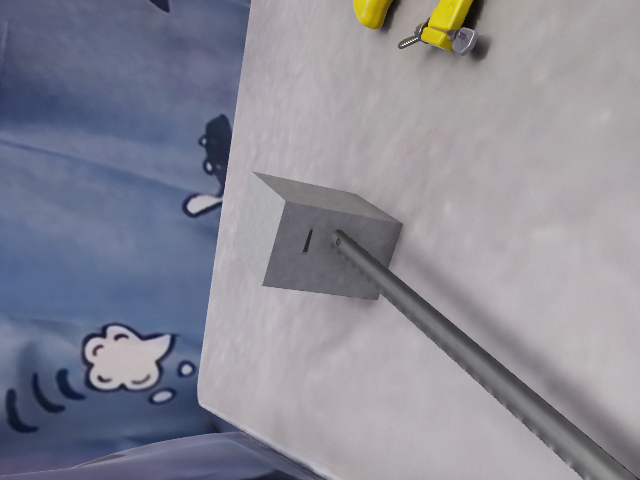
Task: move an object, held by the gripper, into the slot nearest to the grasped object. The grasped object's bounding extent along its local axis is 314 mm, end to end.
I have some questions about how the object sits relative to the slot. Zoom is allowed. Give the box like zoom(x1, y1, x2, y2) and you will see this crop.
zoom(280, 160, 390, 270)
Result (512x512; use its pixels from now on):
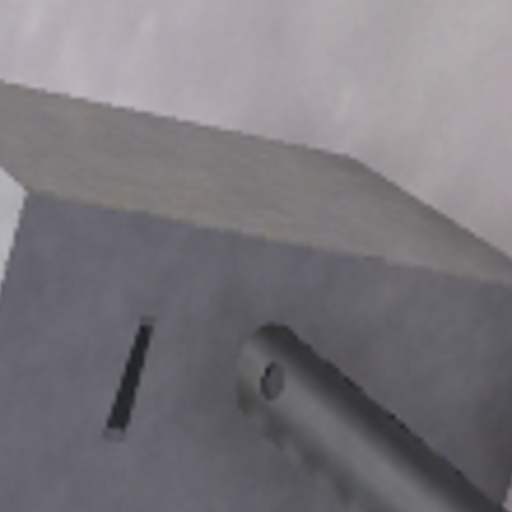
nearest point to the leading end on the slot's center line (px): [181, 425]
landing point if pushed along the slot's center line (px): [192, 309]
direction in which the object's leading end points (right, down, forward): [-0.46, -0.42, 0.79]
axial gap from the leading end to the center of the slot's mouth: 13.8 mm
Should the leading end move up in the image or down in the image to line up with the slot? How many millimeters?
down, 6.8 mm
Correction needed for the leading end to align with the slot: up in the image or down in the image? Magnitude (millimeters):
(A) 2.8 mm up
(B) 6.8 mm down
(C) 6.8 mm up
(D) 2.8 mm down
B
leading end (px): [243, 353]
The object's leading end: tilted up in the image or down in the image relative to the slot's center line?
up
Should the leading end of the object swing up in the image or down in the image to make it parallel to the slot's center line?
down
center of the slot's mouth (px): [132, 378]
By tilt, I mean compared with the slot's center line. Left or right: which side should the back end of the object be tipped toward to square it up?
Left
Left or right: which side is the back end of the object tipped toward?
Right
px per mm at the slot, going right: 9.0
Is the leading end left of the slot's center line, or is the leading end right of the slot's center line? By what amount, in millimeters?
right, 6.8 mm
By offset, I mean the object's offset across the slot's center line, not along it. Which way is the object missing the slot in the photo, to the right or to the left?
It's missing it to the right.
